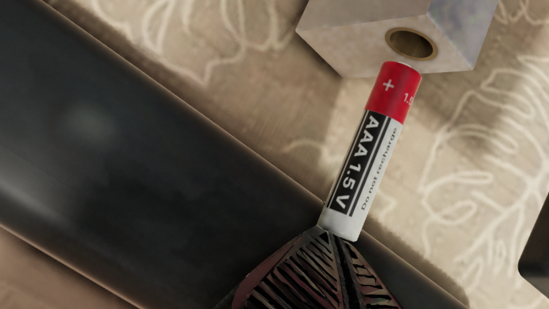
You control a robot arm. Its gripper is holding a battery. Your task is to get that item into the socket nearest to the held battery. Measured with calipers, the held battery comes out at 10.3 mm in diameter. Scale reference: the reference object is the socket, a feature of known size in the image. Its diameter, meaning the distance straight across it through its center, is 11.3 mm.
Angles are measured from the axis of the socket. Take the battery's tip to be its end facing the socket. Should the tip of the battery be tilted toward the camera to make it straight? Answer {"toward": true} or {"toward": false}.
{"toward": false}
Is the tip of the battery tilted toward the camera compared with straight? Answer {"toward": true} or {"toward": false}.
{"toward": true}
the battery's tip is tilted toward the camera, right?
yes
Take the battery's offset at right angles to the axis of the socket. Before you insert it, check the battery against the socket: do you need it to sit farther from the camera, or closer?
Farther
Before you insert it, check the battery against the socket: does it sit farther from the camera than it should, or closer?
Closer
